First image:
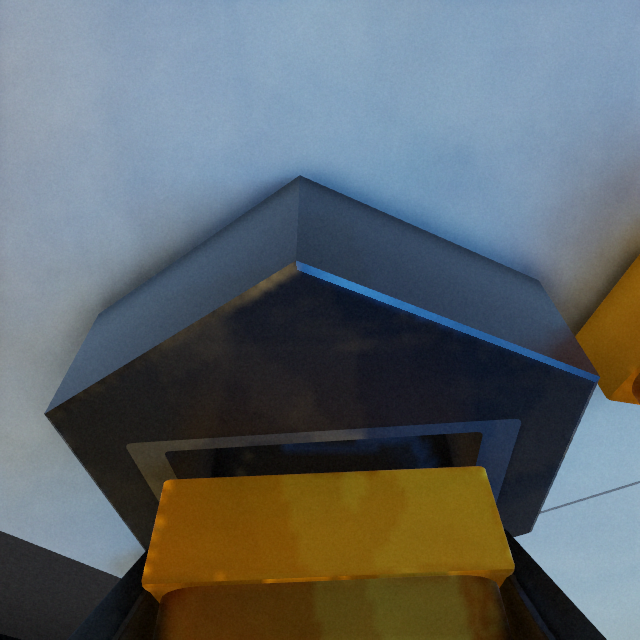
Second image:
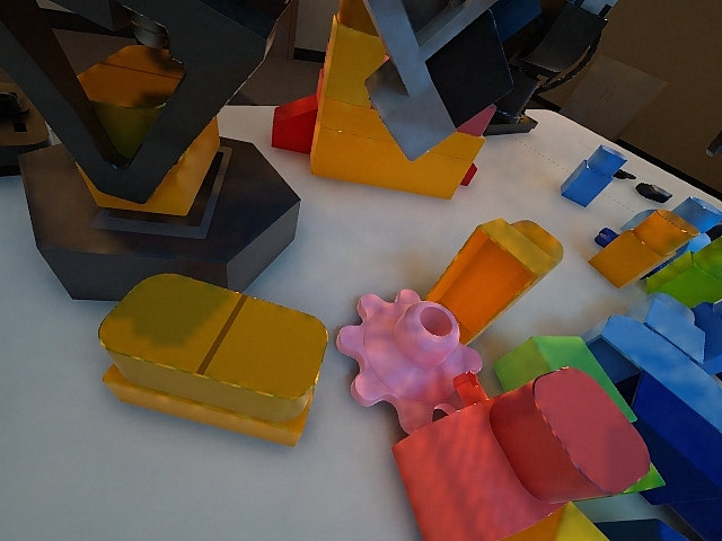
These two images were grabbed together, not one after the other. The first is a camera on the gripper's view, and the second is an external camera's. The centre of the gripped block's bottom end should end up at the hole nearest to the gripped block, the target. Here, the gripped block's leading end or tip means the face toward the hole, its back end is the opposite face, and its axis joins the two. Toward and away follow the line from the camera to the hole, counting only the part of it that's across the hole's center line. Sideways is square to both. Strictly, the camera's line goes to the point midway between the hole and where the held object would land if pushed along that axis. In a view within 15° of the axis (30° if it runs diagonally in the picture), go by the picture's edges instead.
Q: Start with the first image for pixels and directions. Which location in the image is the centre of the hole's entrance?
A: x=327, y=484

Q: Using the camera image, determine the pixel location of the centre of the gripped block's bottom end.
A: x=326, y=507

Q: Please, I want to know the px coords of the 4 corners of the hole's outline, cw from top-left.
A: x=163, y=451, x=483, y=431, x=464, y=512, x=202, y=527

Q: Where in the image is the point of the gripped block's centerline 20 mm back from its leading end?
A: x=330, y=613

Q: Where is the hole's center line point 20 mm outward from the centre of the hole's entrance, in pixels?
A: x=329, y=582

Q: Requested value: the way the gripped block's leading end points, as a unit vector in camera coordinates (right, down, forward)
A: [-0.03, -0.69, 0.73]

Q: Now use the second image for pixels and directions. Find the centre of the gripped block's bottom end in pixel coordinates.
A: x=169, y=169

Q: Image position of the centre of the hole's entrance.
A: x=176, y=178

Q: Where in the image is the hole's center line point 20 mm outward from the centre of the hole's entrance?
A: x=168, y=137

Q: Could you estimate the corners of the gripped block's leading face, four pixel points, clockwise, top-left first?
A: x=156, y=133, x=220, y=143, x=186, y=216, x=96, y=206

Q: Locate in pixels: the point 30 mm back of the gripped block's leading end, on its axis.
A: x=150, y=99

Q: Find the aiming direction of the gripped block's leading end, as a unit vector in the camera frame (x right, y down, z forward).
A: [-0.23, 0.65, 0.72]

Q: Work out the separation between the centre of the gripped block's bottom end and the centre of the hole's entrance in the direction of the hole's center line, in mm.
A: 4 mm

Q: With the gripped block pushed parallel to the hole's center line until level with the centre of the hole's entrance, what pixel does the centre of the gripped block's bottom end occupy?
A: x=171, y=177

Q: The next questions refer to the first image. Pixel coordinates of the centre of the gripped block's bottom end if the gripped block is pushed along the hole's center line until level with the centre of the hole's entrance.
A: x=325, y=490

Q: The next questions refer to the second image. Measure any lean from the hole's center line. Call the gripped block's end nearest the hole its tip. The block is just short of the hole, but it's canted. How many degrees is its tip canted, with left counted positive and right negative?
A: -3.1°

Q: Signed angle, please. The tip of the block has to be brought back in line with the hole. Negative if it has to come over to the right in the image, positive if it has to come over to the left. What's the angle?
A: 3.1°

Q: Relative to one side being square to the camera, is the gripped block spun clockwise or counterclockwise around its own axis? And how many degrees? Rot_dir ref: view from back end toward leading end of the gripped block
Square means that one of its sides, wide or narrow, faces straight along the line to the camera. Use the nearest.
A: clockwise, 23.9°

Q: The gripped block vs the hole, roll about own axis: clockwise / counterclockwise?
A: clockwise

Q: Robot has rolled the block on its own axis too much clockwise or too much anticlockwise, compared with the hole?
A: clockwise

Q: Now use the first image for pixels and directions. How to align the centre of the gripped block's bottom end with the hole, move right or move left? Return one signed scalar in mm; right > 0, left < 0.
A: 0
